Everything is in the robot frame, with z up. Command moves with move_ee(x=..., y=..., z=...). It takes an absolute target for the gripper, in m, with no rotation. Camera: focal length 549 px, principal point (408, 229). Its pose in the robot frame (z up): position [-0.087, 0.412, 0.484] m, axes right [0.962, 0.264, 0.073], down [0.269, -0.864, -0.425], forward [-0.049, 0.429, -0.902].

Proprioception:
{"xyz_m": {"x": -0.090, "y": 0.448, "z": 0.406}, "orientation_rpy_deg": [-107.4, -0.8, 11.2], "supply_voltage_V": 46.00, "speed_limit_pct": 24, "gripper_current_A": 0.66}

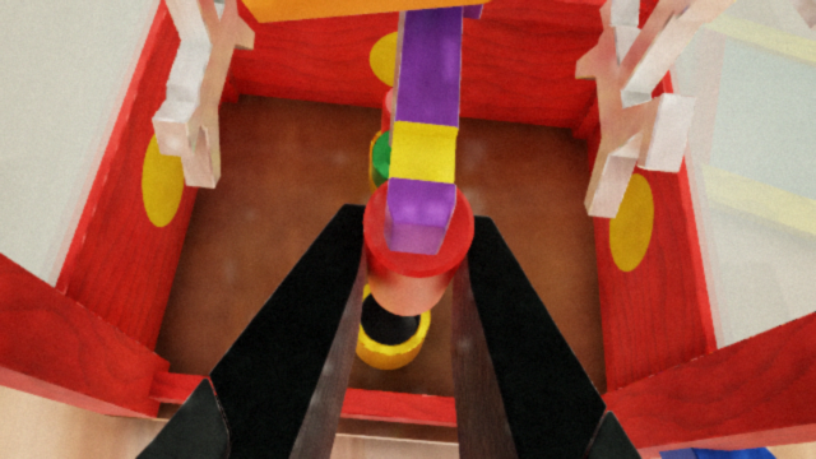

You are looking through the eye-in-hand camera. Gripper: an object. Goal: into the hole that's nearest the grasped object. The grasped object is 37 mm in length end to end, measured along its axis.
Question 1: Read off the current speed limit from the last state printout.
24%
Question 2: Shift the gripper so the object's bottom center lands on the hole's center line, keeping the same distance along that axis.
move_ee(x=-0.093, y=0.452, z=0.406)
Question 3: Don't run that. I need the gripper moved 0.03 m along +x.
move_ee(x=-0.060, y=0.448, z=0.406)
